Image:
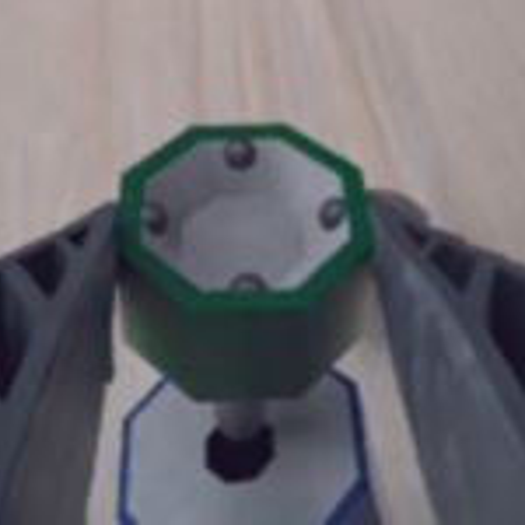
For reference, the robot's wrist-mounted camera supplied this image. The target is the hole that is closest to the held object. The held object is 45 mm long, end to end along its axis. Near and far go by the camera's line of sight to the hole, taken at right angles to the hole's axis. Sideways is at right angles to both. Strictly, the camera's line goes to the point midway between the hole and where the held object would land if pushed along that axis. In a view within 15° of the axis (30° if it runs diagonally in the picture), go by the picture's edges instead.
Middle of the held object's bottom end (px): [239, 424]
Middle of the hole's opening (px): [240, 447]
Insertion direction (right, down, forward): [0.21, 0.76, 0.61]
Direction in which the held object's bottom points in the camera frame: [-0.02, 0.81, 0.58]
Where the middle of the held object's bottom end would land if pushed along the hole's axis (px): [241, 428]
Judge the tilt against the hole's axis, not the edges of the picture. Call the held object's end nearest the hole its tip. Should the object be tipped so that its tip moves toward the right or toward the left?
Its tip should move toward the right.
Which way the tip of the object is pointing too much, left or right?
It points too much to the left.
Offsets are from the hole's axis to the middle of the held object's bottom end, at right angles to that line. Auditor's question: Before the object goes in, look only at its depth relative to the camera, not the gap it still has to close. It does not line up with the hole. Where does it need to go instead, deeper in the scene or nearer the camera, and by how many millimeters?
Nearer the camera, 2.6 mm
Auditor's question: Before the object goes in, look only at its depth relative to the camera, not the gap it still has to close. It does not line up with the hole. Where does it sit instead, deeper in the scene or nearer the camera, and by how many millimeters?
Deeper in the scene, 2.6 mm
